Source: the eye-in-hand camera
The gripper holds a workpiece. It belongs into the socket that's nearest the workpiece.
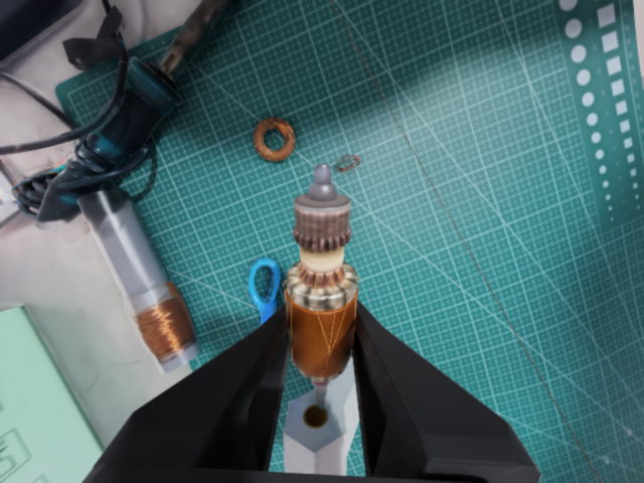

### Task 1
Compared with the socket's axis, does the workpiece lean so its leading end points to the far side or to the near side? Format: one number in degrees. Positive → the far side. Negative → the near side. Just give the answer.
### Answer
21
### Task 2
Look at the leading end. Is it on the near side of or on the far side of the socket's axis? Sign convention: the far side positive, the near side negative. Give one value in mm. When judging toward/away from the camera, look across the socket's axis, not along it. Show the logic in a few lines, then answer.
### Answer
Leading end at (320, 404), socket at (315, 415)
Gap along the axis ≈ 5.9 mm
Pushed straight in, it lands at (320, 412)
Its miss has a component of 2.8 px to the far side
Scale that way ≈ 1.41 px/mm
Offset = 2.8 / 1.41 = 2.0 mm
Final answer: 2.0
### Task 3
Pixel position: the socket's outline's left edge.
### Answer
(304, 416)
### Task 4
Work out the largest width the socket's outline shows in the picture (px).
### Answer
22 px
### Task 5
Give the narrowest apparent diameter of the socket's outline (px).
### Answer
20 px
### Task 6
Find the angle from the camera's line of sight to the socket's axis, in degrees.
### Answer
43°
